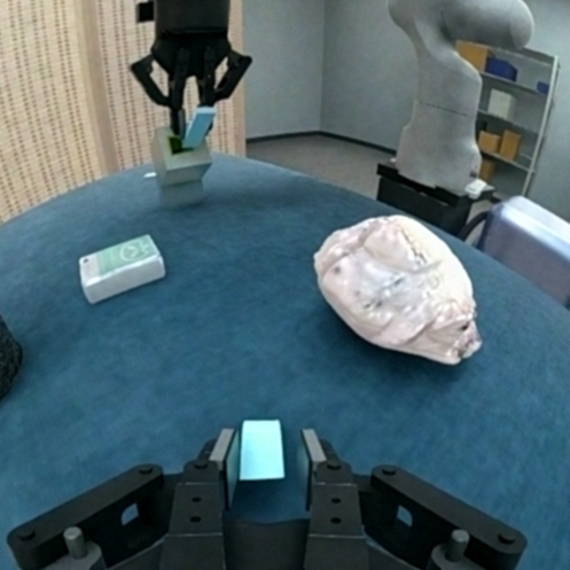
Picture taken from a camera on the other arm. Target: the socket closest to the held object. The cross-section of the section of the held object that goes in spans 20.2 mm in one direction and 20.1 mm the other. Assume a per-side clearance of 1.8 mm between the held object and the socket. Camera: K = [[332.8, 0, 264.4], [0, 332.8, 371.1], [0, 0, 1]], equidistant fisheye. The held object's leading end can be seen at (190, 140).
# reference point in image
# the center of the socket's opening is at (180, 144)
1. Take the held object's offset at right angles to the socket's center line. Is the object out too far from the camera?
Yes

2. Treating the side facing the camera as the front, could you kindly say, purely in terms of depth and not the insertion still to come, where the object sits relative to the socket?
Behind it

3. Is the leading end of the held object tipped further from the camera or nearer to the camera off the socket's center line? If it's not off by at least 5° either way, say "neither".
neither

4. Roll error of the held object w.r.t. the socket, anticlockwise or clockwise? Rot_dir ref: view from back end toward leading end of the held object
Clockwise

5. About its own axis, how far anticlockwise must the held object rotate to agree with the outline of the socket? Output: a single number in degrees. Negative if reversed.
+9

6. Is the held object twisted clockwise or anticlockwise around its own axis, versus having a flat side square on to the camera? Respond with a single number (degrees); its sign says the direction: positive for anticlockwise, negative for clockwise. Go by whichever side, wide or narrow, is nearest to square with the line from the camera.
+26

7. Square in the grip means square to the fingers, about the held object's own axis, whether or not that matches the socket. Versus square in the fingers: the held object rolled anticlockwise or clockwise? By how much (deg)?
9° clockwise

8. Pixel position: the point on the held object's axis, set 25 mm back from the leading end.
(194, 130)

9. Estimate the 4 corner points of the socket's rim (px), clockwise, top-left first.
(168, 137), (187, 134), (192, 151), (172, 154)

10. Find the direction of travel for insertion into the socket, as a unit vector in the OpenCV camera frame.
[-0.41, -0.18, 0.89]

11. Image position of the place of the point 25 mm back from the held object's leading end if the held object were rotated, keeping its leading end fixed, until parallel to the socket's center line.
(194, 131)

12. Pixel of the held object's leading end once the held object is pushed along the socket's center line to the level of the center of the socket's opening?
(189, 141)
